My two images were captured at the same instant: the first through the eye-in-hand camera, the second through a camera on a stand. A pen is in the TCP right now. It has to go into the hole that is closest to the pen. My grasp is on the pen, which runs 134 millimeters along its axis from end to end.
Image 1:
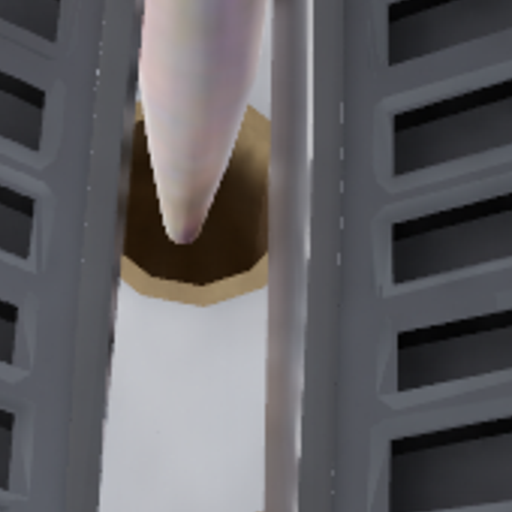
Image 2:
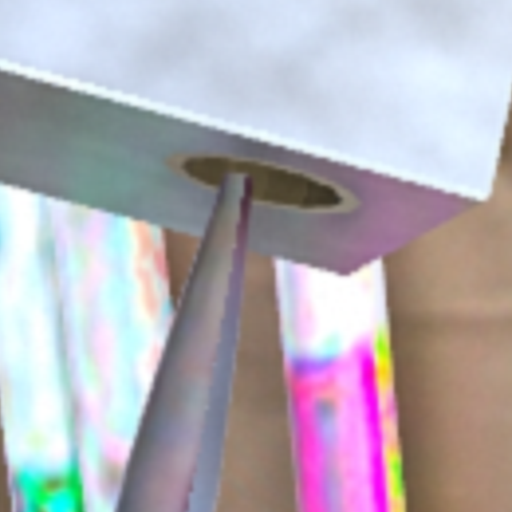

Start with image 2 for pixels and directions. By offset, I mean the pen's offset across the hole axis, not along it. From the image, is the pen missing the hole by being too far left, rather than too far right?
Yes
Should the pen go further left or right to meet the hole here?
right
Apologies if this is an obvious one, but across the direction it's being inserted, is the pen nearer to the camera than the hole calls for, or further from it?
nearer
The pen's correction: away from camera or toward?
Away from the camera.
